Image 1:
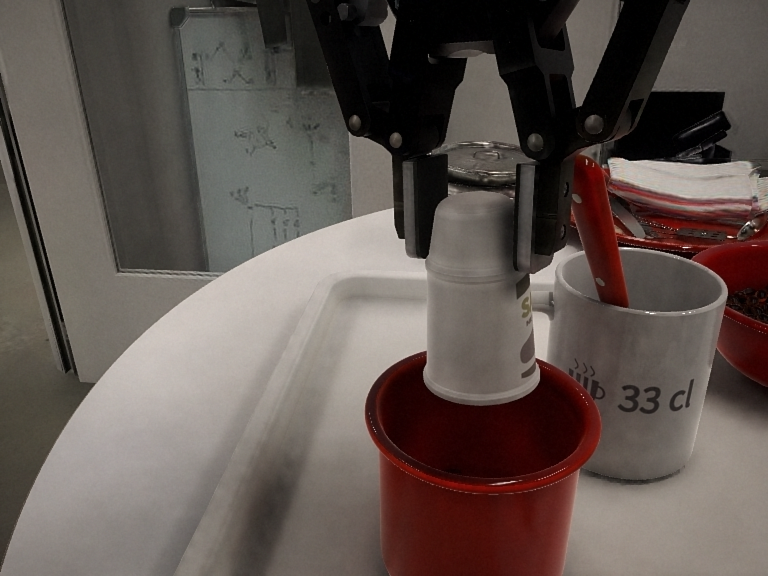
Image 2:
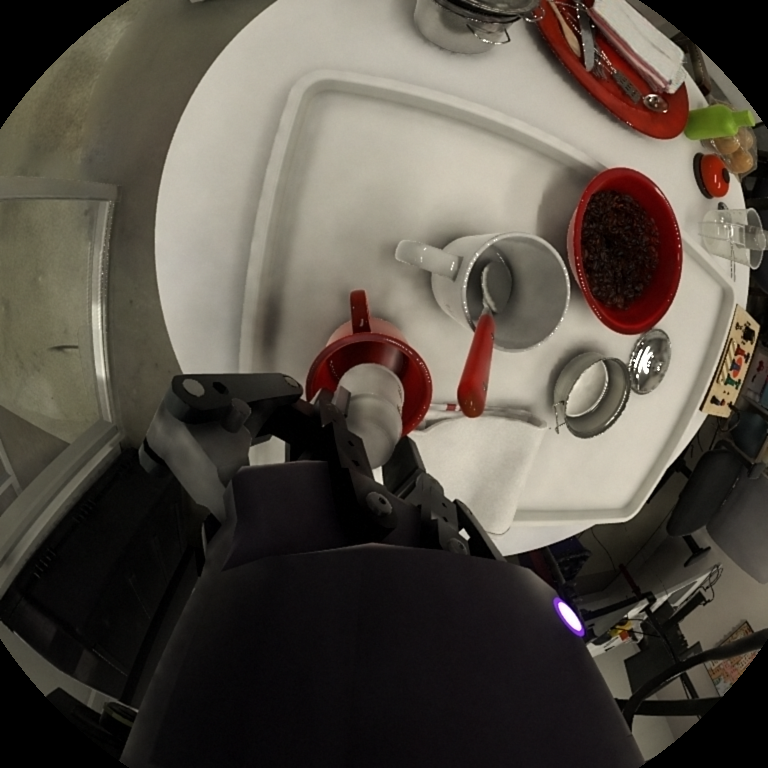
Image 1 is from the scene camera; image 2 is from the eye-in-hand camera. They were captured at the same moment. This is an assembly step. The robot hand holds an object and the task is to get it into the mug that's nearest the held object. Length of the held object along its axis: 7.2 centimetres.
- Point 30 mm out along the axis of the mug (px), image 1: x=485, y=339
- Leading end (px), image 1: x=481, y=376
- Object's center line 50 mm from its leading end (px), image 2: x=365, y=428
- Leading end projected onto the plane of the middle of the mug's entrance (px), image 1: x=479, y=397
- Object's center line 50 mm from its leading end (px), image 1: x=476, y=256
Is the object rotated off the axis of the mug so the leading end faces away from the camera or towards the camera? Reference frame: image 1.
Towards
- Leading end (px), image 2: x=370, y=395
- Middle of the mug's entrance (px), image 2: x=369, y=396
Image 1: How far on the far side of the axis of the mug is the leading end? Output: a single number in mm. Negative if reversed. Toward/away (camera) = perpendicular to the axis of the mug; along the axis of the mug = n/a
5
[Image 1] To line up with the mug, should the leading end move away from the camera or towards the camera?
Towards
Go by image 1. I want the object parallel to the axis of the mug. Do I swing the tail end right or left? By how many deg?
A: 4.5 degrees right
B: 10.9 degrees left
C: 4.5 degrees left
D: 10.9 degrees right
A
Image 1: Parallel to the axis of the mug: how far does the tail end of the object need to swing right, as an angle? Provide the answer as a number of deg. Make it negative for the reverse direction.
4.5
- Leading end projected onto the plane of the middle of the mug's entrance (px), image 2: x=370, y=389
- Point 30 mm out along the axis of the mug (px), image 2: x=369, y=416
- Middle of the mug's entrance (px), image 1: x=481, y=405
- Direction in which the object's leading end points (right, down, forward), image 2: [0.00, -0.32, 0.95]
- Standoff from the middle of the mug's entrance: 10 mm
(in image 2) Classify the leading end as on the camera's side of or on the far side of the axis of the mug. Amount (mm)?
Camera's side, 5 mm
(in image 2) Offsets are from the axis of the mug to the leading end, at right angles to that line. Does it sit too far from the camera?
No.
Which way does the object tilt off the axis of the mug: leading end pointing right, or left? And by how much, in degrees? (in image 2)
Right, 3.2 degrees
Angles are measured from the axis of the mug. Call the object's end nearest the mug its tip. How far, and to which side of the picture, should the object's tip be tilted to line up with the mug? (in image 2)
3.2° to the left
